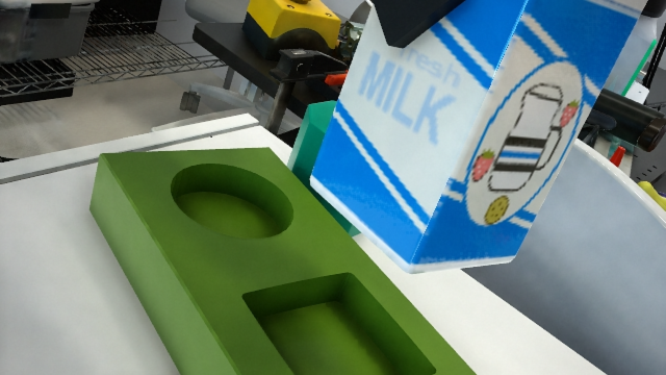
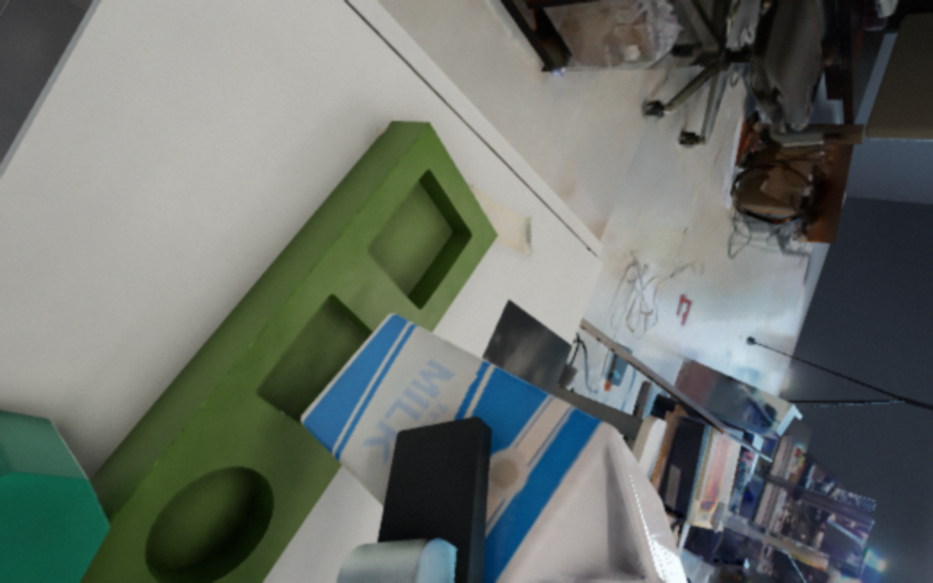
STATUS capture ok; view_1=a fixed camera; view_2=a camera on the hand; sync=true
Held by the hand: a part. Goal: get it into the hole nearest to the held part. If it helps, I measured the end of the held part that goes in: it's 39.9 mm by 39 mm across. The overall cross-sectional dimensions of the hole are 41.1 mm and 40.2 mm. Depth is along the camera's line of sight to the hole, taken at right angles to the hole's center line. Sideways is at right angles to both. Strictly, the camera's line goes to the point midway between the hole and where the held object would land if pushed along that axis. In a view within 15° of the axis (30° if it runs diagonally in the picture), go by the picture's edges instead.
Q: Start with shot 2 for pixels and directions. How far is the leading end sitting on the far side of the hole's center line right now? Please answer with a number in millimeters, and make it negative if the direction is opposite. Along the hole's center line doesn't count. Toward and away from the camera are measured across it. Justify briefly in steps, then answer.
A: Shot 2: leading end at x=382, y=395, hole at x=330, y=370
Shot 1: leading end at x=408, y=225, hole at x=339, y=332
Let g be the gap along the axis, d the offset away from shot 2's camera, and s the offset downward in shot 2
s ≈ -0.9 mm
In shot 2 it looks 17.3 mm out along the axis: 0.64 g + 0.77 d = 17.3
In shot 1 it looks 30.7 mm out along the axis: 0.77 g - 0.56 d + 0.31 s = 30.7
Solving: g = 35.3 mm, d = -6.8 mm
Answer: -6.8

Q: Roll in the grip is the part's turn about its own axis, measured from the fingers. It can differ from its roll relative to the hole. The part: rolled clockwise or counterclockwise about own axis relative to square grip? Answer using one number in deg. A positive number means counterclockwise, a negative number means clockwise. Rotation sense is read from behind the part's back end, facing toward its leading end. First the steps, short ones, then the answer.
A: Across its leading end, its midline runs from x=338, y=448 to x=422, y=345
Square in the fingers, that would run from x=340, y=449 to x=421, y=344
So it's rolled about 2° clockwise
Answer: -2

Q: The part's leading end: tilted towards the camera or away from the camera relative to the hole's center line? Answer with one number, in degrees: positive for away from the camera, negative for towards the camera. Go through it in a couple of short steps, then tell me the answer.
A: Leading end at x=382, y=395
50 mm back along its center line: x=493, y=477
If it were straight, that would be at x=510, y=465
The difference has a component of 8.6 px towards the camera
At about 2.12 px/mm, that's 8.6 / 2.12 = 4.1 mm
Its back end leans asin(4.1 / 50) = 5° that way, so its leading end points away from the camera
Answer: 5

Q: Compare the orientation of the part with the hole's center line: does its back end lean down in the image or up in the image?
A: Down

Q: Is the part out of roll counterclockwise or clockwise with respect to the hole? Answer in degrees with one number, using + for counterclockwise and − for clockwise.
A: -2

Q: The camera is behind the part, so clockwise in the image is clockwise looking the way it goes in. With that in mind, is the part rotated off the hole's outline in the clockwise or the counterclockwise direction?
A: It's rotated off in the clockwise direction.
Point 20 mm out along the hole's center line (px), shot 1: x=365, y=276
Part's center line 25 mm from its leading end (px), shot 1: x=448, y=133
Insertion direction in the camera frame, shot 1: [-0.33, 0.81, 0.48]
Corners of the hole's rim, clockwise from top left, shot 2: x=331, y=291, x=393, y=351, x=329, y=443, x=252, y=393
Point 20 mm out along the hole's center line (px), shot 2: x=364, y=389
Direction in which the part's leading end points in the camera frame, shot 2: [-0.64, -0.25, 0.72]
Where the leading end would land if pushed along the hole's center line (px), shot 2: x=317, y=360
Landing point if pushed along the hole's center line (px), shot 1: x=358, y=327

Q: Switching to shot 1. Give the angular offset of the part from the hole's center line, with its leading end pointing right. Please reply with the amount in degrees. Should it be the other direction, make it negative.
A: 2
